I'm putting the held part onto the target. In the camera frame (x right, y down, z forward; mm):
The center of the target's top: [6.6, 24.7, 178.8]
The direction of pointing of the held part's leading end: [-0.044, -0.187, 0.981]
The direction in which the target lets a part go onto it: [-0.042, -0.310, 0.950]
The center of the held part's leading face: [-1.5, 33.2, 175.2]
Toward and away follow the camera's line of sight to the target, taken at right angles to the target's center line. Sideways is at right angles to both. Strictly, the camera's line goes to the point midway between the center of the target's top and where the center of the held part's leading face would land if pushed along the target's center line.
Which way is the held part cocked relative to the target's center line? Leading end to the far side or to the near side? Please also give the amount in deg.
7 degrees to the far side

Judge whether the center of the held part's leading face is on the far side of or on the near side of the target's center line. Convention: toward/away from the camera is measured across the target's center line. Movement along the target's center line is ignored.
far side

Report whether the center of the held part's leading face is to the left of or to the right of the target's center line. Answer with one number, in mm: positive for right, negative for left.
-9.1

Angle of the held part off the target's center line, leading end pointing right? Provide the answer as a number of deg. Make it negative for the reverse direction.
-1
